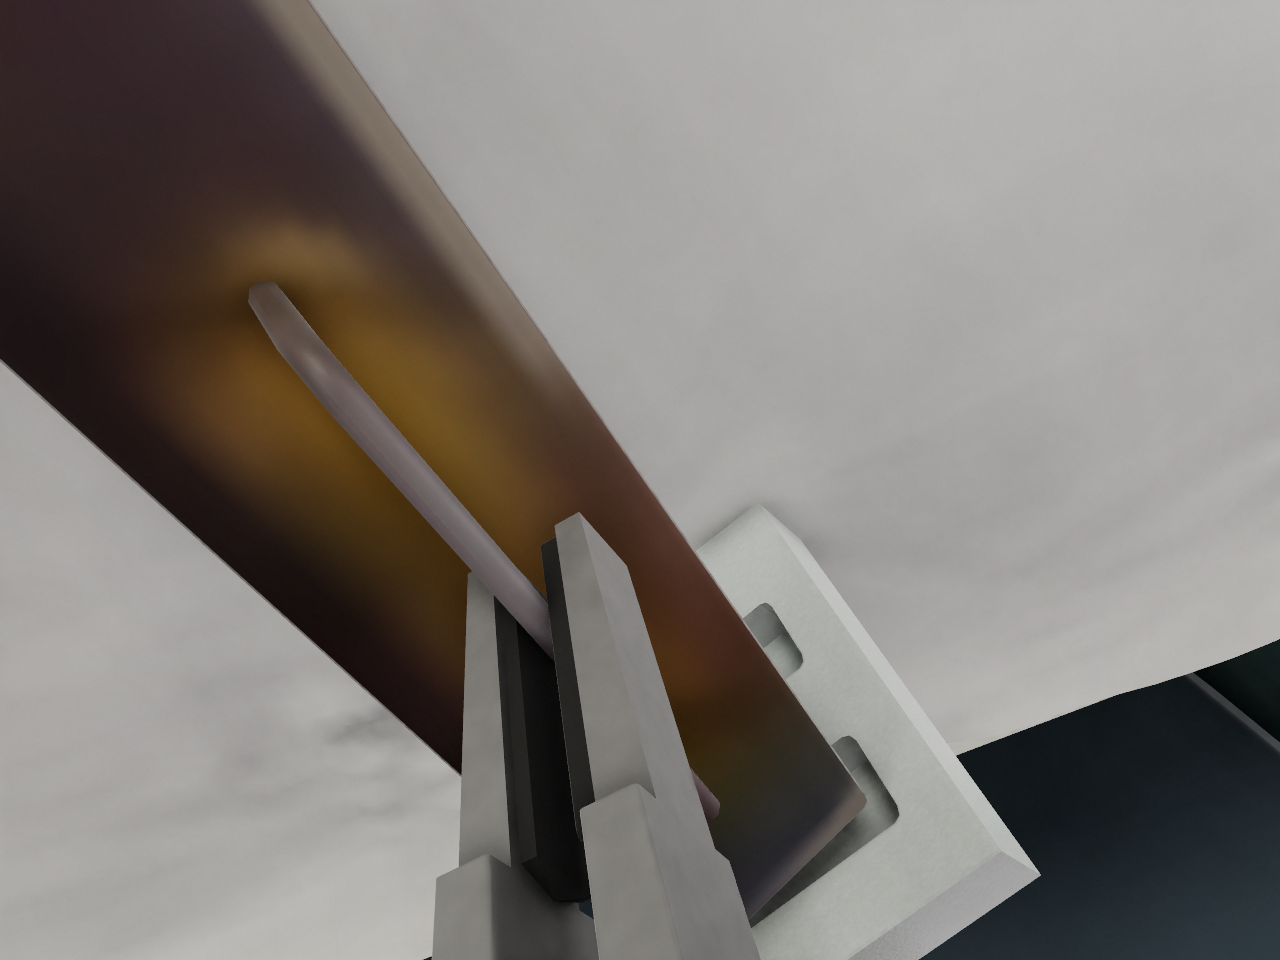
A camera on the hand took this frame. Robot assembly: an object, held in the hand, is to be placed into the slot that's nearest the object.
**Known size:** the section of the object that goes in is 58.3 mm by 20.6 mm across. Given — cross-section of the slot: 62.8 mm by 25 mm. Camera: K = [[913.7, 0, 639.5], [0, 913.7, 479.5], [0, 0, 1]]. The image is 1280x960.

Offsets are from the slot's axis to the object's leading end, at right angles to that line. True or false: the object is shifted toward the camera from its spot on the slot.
True
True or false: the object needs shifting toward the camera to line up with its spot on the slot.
False
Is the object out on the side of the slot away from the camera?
No
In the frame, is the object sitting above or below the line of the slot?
Below
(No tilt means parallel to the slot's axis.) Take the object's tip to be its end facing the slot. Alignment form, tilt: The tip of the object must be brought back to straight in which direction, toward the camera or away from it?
The tip must be brought back 2° away from the camera.
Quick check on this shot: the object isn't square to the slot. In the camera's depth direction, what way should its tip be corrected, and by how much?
Away from the camera, 2°
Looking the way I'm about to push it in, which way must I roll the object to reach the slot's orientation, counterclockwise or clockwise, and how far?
Clockwise, 16°.
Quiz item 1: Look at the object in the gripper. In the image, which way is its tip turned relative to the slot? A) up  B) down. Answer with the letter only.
B
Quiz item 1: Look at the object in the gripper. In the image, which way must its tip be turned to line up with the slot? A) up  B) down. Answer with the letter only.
A
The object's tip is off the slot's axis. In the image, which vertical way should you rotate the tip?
Up
